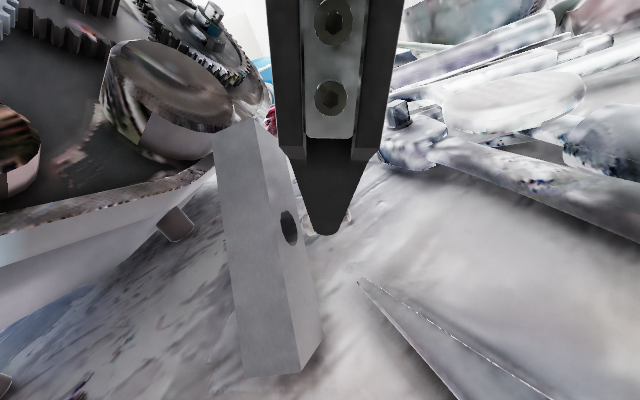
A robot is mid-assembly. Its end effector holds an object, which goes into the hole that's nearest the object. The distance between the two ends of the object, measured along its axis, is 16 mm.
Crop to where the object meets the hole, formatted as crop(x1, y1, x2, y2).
crop(260, 180, 370, 290)
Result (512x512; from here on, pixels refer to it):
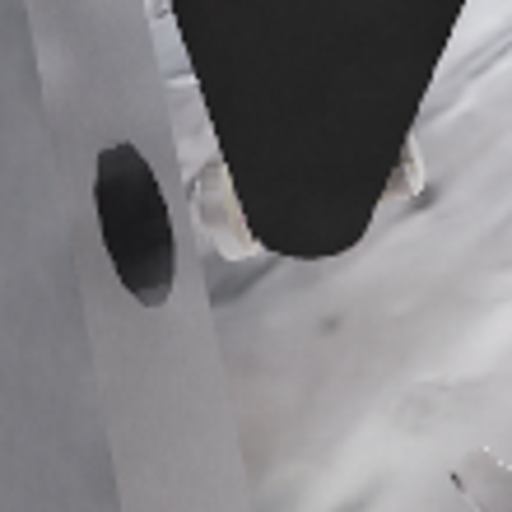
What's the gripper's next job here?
It's lined up and straight, so slide it straight in.
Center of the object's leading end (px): [205, 213]
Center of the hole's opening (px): [137, 221]
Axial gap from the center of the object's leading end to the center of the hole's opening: 6 mm
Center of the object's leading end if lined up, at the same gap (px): [210, 201]
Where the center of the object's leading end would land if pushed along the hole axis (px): [131, 233]
